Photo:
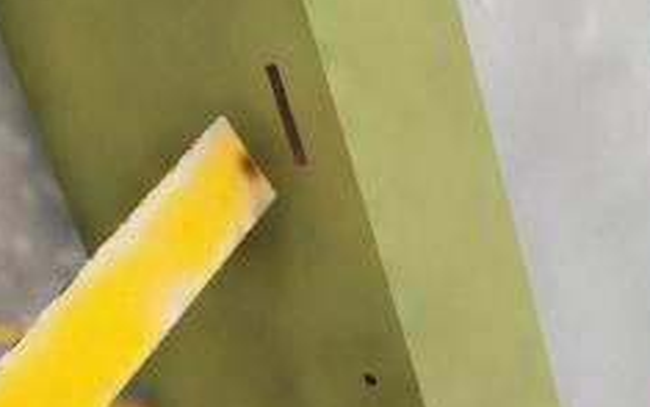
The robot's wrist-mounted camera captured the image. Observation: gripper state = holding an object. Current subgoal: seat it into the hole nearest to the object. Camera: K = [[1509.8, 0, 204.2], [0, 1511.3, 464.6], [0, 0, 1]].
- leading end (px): [248, 156]
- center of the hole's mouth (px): [286, 115]
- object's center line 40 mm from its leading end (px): [81, 357]
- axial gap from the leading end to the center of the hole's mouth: 2.9 mm
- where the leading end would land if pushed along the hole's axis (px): [262, 146]
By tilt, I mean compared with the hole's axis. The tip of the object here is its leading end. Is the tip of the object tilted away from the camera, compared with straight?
Yes
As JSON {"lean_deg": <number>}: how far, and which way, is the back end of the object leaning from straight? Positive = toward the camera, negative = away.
{"lean_deg": 8}
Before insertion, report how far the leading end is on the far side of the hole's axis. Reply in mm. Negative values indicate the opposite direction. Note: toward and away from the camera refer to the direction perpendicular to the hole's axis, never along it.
5.9
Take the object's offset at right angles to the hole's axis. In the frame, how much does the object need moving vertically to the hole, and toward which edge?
1.2 mm, toward the top edge
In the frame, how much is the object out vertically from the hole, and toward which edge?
1.2 mm, toward the bottom edge
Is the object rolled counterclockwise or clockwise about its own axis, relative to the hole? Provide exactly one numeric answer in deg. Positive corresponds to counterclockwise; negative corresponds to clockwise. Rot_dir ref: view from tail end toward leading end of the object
14
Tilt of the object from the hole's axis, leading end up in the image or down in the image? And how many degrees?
up, 9°
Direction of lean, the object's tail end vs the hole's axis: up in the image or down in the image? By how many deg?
down, 9°
